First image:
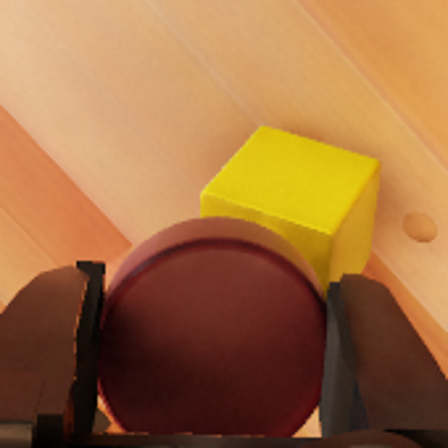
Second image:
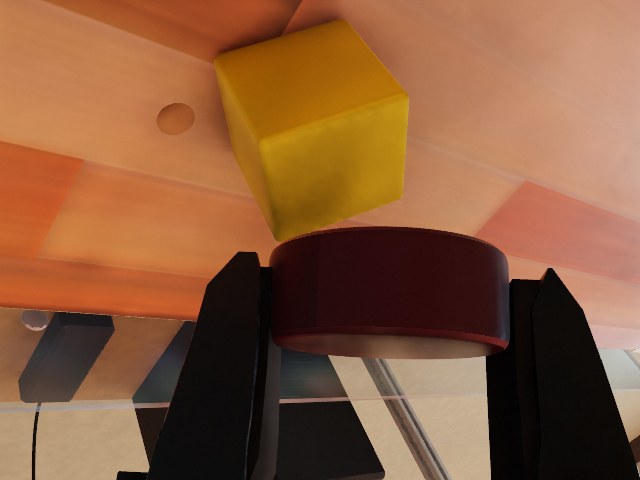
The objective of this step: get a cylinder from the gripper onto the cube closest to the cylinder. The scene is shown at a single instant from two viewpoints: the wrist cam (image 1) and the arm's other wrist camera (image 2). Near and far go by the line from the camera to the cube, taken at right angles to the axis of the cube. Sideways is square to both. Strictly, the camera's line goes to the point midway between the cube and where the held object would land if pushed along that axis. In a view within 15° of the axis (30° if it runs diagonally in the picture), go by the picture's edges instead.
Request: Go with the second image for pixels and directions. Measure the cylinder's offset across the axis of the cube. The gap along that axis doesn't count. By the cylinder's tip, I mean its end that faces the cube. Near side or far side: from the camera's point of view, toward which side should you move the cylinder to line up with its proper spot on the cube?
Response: Near side

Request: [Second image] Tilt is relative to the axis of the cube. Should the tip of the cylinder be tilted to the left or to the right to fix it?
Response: The tip should be tilted to the left.

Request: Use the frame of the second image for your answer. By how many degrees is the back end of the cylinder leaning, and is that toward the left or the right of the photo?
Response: 32°, toward the left.

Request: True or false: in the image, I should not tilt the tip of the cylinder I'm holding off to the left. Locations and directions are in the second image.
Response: False

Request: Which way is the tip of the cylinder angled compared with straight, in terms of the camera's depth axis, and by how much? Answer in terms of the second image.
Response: Toward the camera, 16°

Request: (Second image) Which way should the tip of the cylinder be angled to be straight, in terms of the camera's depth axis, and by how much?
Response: Away from the camera, 16°

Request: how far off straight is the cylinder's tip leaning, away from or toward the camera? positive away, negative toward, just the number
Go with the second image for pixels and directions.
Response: -16°
